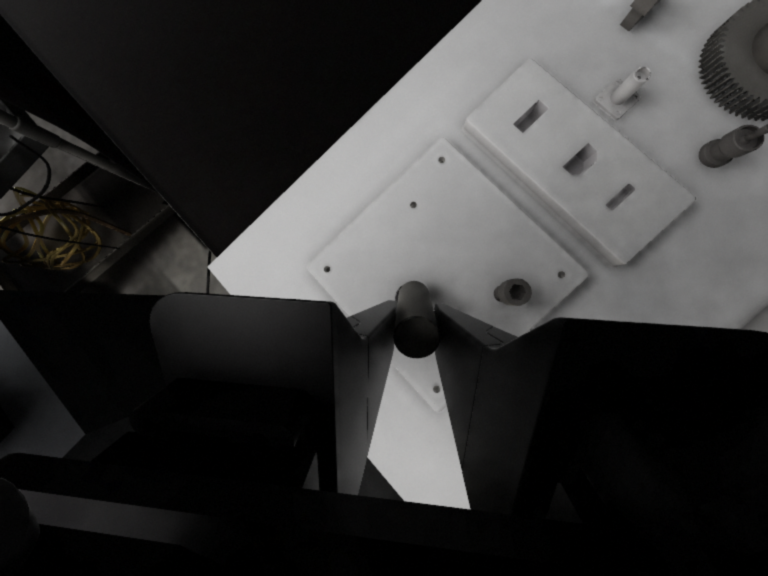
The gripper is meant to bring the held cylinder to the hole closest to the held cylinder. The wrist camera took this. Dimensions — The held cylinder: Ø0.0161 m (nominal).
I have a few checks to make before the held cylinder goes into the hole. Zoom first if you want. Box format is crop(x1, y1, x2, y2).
crop(320, 210, 460, 350)
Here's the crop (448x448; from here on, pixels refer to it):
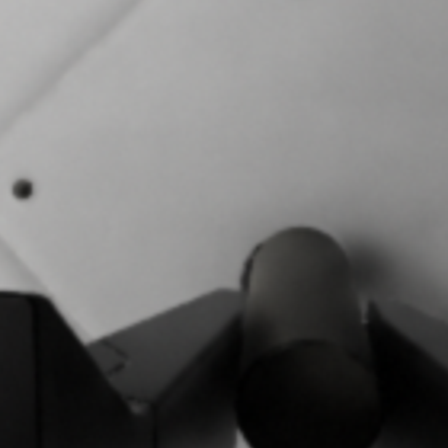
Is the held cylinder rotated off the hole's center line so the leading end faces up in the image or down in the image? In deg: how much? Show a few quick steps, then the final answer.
Leading end at [300, 273]
30 mm back along its center line: [304, 342]
If it were straight, that would be at [305, 265]
The difference has a component of 76.7 px down in the image
At about 7.75 px/mm, that's 76.7 / 7.75 = 9.9 mm
Its rear end leans asin(9.9 / 30) = 19° that way, so its leading end points up in the image
Final answer: Up, 19°
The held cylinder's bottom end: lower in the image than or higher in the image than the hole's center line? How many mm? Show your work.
Leading end at [300, 273], hole at [291, 282]
Gap along the axis ≈ 6.9 mm
Pushed straight in, it lands at [299, 274]
Its miss has a component of 8.4 px up in the image
Scale that way ≈ 5.75 px/mm
Offset = 8.4 / 5.75 = 1.5 mm
Final answer: Higher, 1.5 mm
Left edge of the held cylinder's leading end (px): [251, 273]
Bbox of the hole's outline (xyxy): [241, 233, 341, 332]
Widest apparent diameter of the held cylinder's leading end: 98 px
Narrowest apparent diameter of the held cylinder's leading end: 92 px
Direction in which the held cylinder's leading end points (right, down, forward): [0.09, -0.27, 0.96]
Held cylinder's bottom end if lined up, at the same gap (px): [291, 282]
